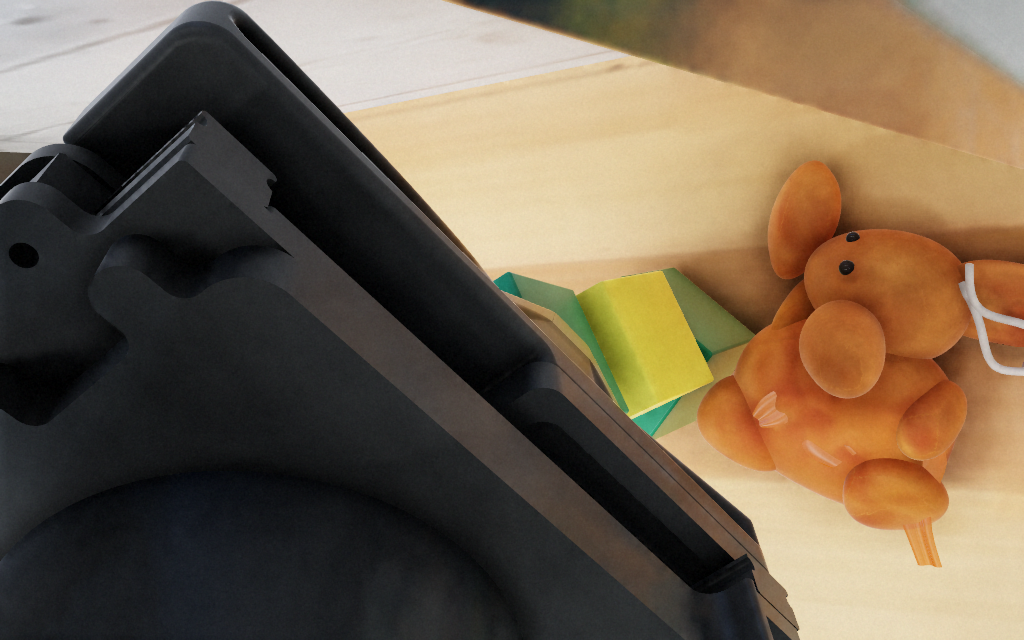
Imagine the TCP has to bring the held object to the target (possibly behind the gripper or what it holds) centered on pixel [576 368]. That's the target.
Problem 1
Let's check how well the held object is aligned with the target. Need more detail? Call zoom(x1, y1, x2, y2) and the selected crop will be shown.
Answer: zoom(410, 220, 730, 540)
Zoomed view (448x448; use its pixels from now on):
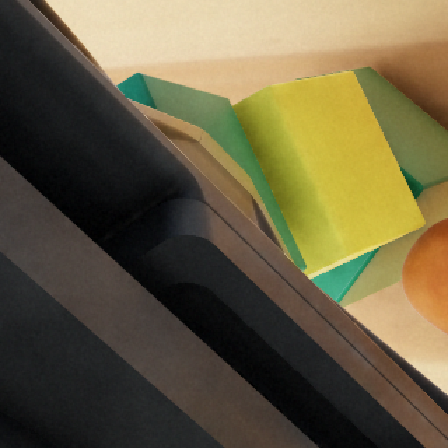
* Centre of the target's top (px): (233, 208)
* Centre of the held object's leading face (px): (191, 225)
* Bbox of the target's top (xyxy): [126, 82, 350, 326]
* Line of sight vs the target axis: 31.9°
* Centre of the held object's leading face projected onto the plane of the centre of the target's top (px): (208, 219)

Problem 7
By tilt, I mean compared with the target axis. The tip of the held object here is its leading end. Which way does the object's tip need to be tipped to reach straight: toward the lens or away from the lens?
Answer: Toward the lens, by 8.6°.

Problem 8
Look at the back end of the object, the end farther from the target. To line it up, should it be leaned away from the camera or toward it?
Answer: Away

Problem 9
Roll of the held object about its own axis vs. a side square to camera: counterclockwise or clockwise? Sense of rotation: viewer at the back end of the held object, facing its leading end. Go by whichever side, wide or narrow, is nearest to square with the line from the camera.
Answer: Counterclockwise

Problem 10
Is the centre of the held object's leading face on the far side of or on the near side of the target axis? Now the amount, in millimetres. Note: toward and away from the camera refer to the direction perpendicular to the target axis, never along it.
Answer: 5.1 mm to the far side

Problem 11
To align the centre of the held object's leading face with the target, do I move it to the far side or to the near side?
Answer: Near side

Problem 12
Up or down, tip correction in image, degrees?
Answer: Up 10.3°

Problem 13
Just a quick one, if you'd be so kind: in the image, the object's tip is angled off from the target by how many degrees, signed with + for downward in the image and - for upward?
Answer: +10.3°

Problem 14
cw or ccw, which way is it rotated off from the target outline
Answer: ccw

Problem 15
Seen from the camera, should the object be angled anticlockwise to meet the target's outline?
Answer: No
